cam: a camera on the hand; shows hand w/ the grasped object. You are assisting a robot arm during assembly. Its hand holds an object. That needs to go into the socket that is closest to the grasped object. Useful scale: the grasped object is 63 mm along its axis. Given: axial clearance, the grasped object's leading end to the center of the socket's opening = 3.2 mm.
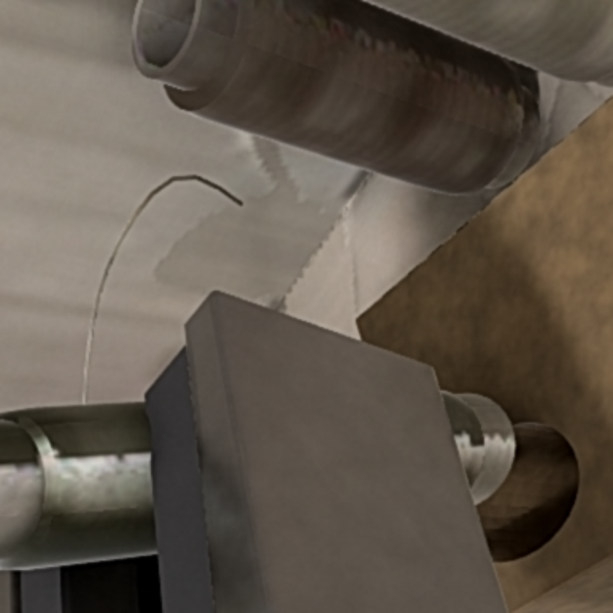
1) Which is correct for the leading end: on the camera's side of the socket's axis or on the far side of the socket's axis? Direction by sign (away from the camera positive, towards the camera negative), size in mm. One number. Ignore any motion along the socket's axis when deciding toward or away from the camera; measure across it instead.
4.7
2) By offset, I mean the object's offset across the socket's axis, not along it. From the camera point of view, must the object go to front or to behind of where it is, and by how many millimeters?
To front, 4.7 mm
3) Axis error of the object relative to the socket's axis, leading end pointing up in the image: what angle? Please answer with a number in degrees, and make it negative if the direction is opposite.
8
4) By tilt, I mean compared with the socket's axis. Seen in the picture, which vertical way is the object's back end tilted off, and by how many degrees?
Down, 8°
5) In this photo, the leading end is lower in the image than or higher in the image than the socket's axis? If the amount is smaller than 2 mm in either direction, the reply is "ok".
Higher
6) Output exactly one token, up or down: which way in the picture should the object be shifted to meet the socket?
down
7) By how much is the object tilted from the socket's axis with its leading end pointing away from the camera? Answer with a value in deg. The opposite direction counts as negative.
4
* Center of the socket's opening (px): (511, 493)
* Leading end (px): (460, 452)
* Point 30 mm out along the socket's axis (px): (280, 472)
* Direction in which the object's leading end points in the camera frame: [0.72, -0.07, 0.69]
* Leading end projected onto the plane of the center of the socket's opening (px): (481, 454)
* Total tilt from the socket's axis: 9 deg
